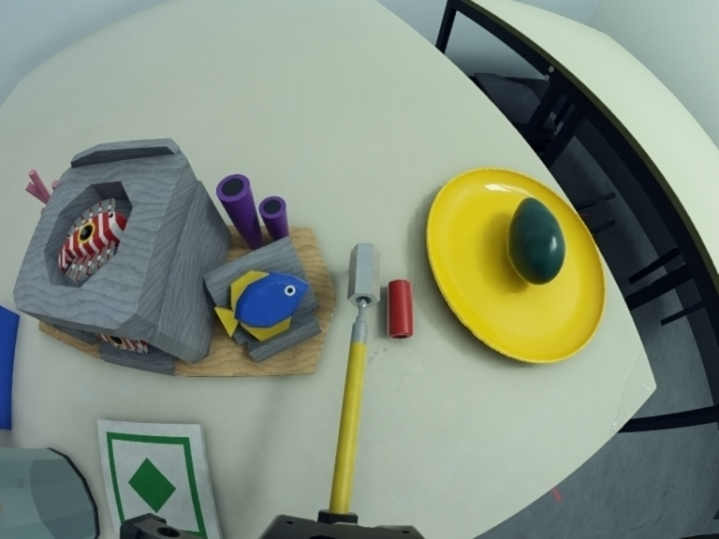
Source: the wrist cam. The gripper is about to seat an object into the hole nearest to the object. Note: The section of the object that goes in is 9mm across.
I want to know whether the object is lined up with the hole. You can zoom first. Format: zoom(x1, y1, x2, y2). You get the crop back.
zoom(310, 250, 410, 350)
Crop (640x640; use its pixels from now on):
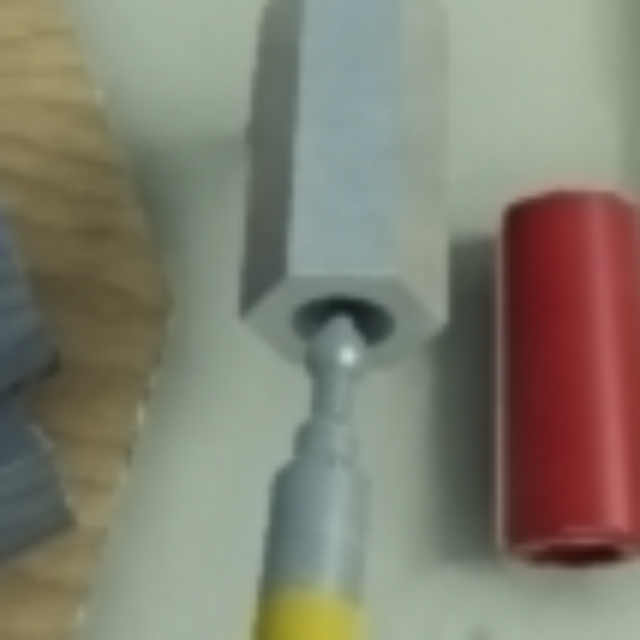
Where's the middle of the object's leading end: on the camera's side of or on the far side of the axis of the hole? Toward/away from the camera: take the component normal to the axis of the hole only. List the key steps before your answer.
Leading end at (341, 319), hole at (342, 323)
Gap along the axis ≈ 6.2 mm
Pushed straight in, it lands at (343, 264)
Its miss has a component of 59.3 px towards the camera
Scale that way ≈ 5.46 px/mm
Offset = 59.3 / 5.46 = 10.9 mm
Answer: Camera's side
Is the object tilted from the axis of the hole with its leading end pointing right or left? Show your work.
Leading end at (341, 319)
20 mm back along its center line: (320, 509)
If it were straight, that would be at (333, 511)
The difference has a component of 13.5 px left
At about 11.34 px/mm, that's 13.5 / 11.34 = 1.2 mm
Its tail end leans asin(1.2 / 20) = 3° that way, so its leading end points right
Answer: Right
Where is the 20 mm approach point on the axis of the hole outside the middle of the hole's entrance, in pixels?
(335, 503)
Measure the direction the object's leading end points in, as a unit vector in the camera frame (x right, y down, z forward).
[0.10, -0.78, 0.61]
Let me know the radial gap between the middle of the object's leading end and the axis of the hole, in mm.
10.9
